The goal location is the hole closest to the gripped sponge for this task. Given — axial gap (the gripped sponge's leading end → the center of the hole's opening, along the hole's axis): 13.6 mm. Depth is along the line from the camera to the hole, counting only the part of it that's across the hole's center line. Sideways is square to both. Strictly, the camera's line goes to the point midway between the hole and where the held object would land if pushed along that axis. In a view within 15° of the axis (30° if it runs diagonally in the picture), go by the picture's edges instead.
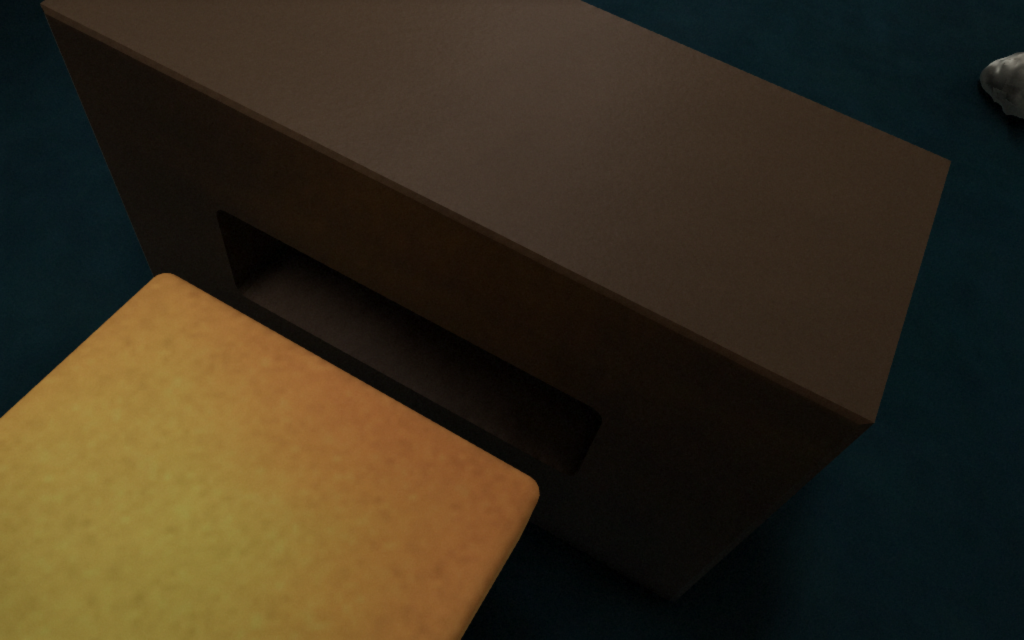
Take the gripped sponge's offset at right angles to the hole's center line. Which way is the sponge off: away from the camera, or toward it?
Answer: toward
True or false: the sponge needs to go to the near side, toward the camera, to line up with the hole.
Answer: False
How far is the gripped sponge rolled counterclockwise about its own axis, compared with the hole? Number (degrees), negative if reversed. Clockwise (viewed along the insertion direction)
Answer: -1.4
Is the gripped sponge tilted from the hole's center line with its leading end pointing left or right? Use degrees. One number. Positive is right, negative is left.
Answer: -0.4
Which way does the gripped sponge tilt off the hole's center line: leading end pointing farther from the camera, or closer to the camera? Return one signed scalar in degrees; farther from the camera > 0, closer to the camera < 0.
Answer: -0.3
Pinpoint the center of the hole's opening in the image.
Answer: (398, 346)
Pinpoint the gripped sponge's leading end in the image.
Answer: (348, 398)
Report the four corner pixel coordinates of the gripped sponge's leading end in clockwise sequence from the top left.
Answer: (163, 263), (546, 480), (524, 527), (188, 332)
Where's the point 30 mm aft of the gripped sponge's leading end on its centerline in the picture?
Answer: (220, 563)
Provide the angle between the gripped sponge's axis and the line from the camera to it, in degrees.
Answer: 68.8°
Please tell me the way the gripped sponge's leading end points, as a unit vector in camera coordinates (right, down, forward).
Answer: [0.47, -0.70, 0.54]
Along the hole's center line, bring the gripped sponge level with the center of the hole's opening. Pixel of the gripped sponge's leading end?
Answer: (396, 337)
